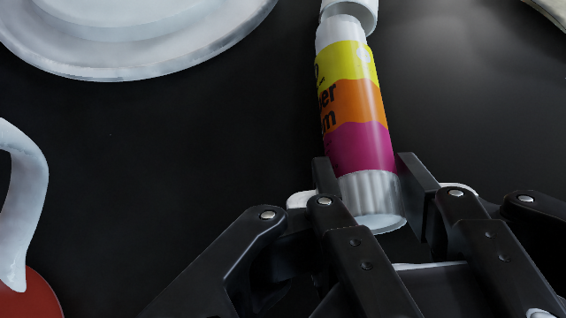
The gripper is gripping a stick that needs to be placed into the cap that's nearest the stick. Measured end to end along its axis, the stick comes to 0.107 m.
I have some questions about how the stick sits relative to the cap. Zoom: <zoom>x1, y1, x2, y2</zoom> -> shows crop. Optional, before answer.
<zoom>210, 0, 470, 260</zoom>
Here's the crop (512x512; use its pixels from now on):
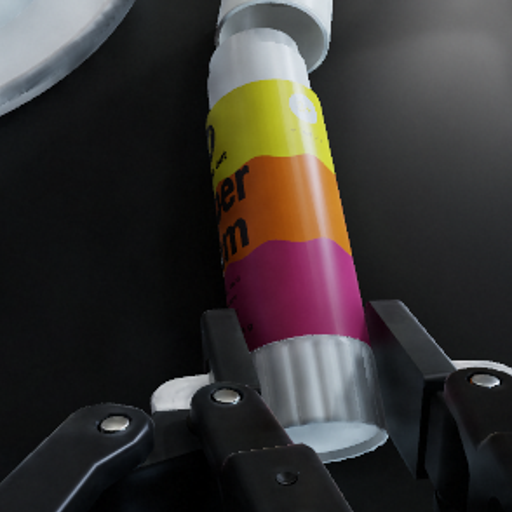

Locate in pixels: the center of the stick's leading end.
[253, 61]

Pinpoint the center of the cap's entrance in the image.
[271, 43]

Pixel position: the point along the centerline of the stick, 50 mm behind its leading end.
[278, 215]

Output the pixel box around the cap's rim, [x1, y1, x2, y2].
[218, 2, 324, 80]

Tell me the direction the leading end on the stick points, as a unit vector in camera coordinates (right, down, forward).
[-0.06, -0.89, 0.46]

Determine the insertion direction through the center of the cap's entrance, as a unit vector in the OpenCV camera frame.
[0.17, -0.89, 0.41]

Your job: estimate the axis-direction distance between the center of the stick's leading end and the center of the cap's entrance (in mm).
4.4 mm

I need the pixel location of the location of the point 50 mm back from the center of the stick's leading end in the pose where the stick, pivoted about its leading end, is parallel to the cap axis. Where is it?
[230, 218]

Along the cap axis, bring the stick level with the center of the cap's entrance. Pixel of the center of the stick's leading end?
[255, 49]

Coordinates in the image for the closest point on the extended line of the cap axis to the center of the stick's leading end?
[269, 56]

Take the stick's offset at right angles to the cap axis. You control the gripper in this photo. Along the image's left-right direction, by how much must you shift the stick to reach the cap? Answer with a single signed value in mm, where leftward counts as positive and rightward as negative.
-3.9 mm

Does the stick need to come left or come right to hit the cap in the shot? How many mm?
Right, 3.9 mm

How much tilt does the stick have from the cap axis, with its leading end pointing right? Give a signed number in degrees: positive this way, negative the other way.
-13

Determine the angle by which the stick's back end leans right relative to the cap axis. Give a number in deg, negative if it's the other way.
+13

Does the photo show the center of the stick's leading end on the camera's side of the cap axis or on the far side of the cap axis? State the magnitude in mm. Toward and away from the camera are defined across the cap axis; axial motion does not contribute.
Far side, 2.6 mm

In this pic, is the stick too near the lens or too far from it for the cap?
Too far

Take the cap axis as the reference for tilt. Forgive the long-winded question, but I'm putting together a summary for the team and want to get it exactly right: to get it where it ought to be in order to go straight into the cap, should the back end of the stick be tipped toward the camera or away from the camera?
Away

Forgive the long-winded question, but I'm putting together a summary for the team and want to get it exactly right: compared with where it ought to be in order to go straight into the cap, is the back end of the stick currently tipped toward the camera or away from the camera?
Toward
